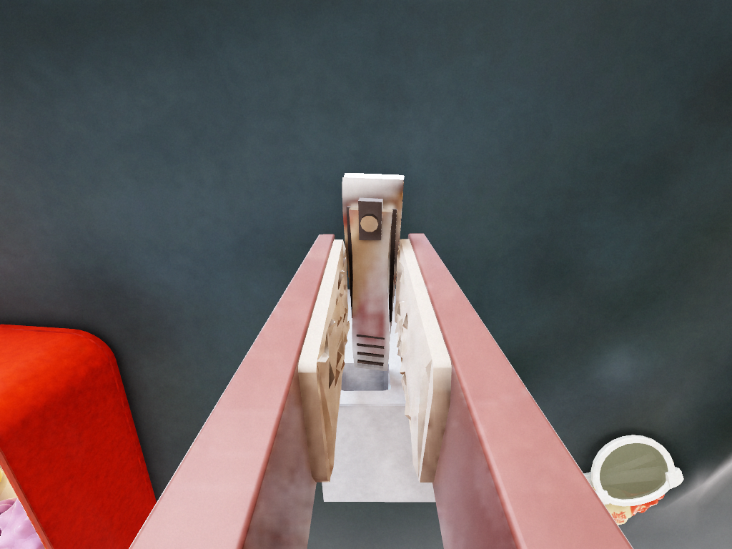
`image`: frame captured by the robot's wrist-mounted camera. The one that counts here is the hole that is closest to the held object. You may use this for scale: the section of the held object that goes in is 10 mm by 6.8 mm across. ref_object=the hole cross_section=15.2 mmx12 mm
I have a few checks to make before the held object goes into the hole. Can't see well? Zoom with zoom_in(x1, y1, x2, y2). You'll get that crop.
zoom_in(290, 200, 480, 390)
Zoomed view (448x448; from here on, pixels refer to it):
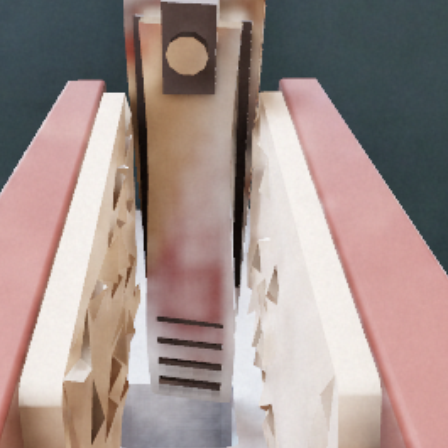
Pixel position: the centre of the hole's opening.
[174, 414]
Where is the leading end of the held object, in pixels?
[193, 383]
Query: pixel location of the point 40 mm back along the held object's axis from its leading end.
[193, 105]
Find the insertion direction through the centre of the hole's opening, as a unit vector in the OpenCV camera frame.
[0.01, 0.93, 0.37]
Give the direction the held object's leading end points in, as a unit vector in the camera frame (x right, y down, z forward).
[0.01, 0.80, 0.60]
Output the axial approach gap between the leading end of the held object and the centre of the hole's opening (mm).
4.4 mm
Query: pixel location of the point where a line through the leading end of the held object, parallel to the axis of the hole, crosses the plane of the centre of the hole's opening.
[194, 412]
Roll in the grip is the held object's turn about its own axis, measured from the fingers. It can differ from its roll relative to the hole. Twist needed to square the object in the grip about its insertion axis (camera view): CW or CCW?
CCW
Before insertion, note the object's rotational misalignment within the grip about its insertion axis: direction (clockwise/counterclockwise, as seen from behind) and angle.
Clockwise, 9°
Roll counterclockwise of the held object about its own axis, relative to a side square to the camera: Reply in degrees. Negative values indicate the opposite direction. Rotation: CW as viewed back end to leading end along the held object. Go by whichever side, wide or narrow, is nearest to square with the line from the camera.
-8
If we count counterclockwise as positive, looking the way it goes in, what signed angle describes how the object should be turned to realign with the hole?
8°
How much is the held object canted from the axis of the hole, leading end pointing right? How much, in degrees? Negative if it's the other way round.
0
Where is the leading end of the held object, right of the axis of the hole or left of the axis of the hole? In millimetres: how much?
Right, 2.4 mm
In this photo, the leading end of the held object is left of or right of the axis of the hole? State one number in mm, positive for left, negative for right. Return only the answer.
-2.4
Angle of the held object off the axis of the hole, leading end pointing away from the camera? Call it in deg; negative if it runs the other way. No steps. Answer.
15
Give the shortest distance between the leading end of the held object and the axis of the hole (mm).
2.4 mm
